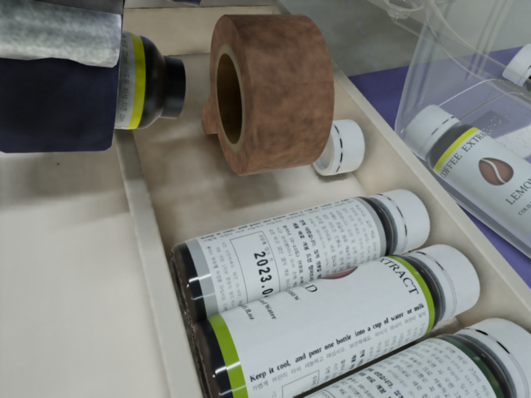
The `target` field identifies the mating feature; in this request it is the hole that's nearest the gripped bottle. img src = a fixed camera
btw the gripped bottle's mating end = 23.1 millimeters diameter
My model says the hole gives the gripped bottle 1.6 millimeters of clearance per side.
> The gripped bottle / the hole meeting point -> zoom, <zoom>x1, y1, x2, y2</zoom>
<zoom>100, 0, 320, 220</zoom>
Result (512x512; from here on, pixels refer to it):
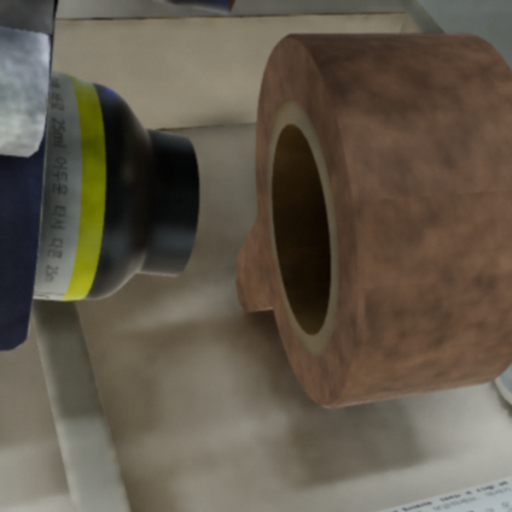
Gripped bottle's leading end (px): [177, 207]
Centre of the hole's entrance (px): [298, 233]
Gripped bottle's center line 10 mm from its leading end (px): [89, 194]
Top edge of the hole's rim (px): [287, 124]
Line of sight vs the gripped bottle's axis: 73 degrees
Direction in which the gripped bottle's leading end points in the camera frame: [0.85, -0.02, 0.52]
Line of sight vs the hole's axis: 75 degrees
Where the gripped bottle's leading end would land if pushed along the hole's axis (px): [301, 198]
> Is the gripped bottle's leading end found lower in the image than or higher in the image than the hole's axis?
Higher
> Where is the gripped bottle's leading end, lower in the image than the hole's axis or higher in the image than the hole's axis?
Higher
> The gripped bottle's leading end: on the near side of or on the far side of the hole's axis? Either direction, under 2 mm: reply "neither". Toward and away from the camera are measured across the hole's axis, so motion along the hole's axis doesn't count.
Near side
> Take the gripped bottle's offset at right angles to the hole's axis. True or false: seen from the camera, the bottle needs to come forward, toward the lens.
False
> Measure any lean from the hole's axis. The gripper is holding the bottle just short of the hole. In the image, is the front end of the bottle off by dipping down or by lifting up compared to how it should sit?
down
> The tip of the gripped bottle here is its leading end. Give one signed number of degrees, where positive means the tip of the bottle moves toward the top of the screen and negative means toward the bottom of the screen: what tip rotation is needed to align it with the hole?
11
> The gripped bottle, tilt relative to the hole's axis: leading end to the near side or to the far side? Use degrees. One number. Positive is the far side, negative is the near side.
10
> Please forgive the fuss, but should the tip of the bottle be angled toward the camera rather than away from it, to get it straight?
Yes
